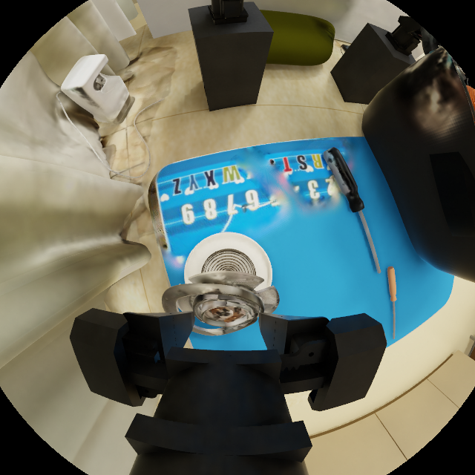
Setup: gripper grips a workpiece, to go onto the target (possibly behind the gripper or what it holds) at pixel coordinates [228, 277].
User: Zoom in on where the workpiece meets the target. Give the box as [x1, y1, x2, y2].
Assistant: [120, 190, 310, 380]
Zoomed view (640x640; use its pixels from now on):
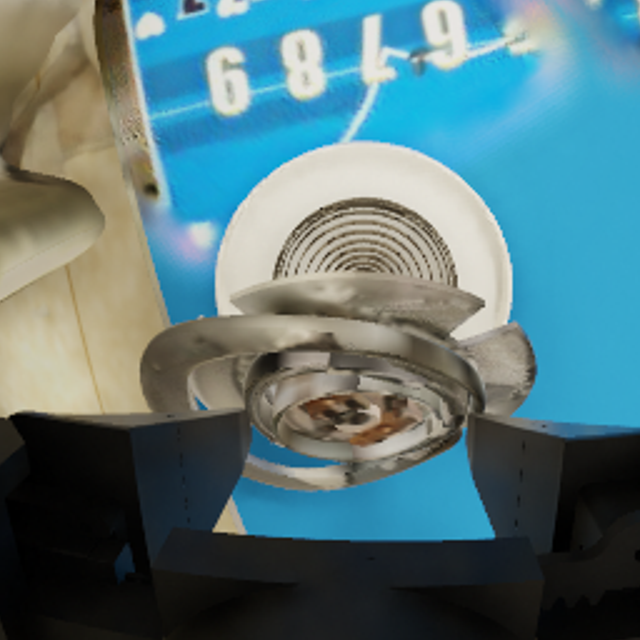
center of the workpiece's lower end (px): (358, 382)
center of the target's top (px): (363, 294)
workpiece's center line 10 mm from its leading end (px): (357, 413)
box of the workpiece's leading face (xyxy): [183, 271, 535, 452]
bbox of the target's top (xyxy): [215, 144, 512, 426]
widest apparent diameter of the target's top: 298 px
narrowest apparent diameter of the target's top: 281 px
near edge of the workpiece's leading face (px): (365, 271)
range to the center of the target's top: 23.2 cm
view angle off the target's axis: 18°
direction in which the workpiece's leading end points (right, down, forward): [-0.01, -0.65, 0.76]
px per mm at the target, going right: 2.8
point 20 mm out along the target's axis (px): (362, 313)
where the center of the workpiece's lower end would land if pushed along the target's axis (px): (361, 320)

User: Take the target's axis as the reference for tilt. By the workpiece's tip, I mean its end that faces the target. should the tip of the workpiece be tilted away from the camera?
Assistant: yes

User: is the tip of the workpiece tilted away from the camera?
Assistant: no

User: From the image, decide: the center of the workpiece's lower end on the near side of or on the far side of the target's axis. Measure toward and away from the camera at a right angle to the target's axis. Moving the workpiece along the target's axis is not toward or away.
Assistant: far side

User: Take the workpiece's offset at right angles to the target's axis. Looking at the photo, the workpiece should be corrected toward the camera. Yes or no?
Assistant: Yes
